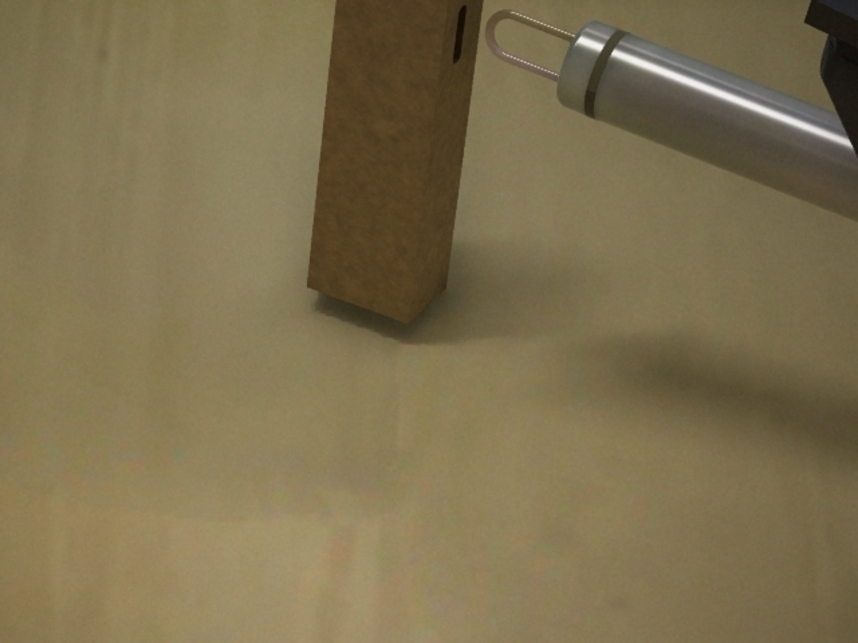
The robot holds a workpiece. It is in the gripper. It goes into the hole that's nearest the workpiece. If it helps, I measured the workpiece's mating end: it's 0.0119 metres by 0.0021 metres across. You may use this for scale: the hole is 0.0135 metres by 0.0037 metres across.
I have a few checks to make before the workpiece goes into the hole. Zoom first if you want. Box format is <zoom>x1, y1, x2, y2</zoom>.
<zoom>390, 0, 620, 230</zoom>
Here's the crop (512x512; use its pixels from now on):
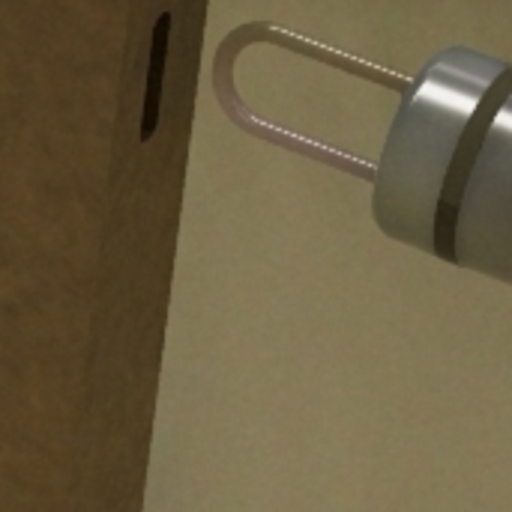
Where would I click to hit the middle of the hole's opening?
[155, 77]
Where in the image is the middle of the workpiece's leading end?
[213, 59]
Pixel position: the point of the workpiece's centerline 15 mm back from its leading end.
[357, 115]
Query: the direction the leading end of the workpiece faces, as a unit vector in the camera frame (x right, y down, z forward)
[-0.88, -0.37, 0.29]
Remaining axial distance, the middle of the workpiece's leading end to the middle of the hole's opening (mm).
6.2 mm
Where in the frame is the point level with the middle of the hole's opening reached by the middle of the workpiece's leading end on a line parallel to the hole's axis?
[154, 40]
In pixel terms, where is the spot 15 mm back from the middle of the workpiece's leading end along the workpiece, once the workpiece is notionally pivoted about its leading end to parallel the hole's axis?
[358, 105]
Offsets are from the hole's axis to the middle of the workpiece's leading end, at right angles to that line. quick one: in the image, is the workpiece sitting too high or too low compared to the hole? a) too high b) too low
a
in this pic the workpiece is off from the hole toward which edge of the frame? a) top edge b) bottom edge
a
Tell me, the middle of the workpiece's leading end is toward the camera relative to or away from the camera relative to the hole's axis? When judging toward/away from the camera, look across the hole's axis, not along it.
Toward
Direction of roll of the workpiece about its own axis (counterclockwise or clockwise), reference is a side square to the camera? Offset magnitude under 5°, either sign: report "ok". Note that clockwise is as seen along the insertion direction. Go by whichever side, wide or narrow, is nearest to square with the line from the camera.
Counterclockwise
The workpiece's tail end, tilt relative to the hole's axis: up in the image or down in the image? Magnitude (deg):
3.4° down
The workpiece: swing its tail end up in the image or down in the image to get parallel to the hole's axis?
Up
